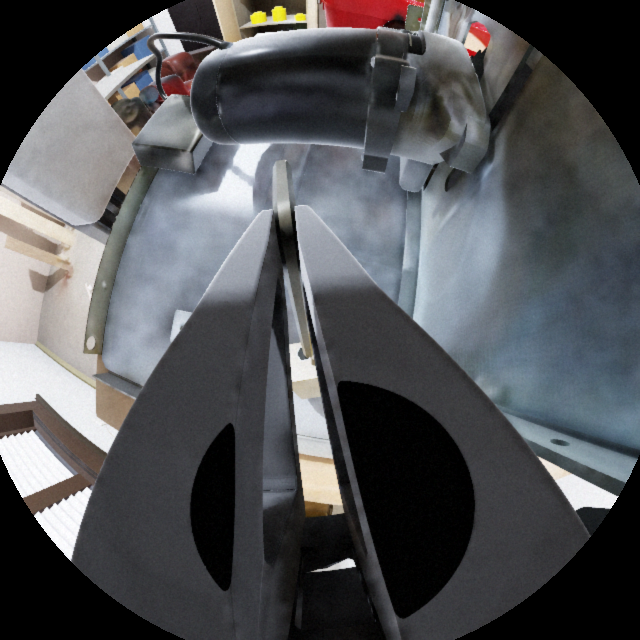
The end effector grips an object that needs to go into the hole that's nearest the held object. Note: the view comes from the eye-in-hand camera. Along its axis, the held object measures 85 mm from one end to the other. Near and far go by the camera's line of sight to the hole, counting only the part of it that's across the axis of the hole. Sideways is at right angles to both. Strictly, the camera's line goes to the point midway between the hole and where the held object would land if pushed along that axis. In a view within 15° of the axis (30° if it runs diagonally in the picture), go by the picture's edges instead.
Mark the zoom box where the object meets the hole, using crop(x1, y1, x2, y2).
crop(260, 310, 360, 410)
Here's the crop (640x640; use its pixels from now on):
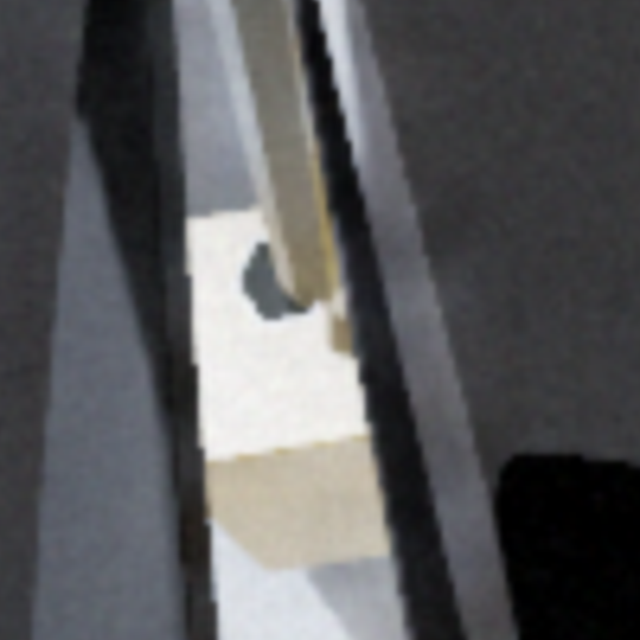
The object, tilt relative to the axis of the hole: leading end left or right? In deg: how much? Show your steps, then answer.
Leading end at [311, 277]
30 mm back along its center line: [280, 107]
If it were straight, that would be at [235, 98]
The difference has a component of 37.6 px right
At about 16.2 px/mm, that's 37.6 / 16.2 = 2.3 mm
Its tail end leans asin(2.3 / 30) = 4° that way, so its leading end points left
Answer: left, 4°
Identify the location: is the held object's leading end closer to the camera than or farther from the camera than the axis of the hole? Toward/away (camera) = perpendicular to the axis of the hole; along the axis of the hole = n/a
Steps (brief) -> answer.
Leading end at [311, 277], hole at [282, 277]
Gap along the axis ≈ 7.2 mm
Pushed straight in, it lands at [325, 309]
Its miss has a component of 46.8 px closer to the camera
Scale that way ≈ 10.93 px/mm
Offset = 46.8 / 10.93 = 4.3 mm
Answer: closer
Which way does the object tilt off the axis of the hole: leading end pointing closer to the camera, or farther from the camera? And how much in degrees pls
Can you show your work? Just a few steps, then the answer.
If it were straight, the object would be seen about 24° from end-on
It's seen about 21° from end-on
Its tail end leans 24 - 21 = 3° closer to the camera, so its leading end points farther from the camera
Answer: farther, 3°
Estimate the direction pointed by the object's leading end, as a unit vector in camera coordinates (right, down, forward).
[0.02, 0.47, 0.88]
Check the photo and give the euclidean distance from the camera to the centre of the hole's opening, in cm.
13.0 cm
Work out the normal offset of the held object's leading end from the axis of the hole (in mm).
4.8 mm
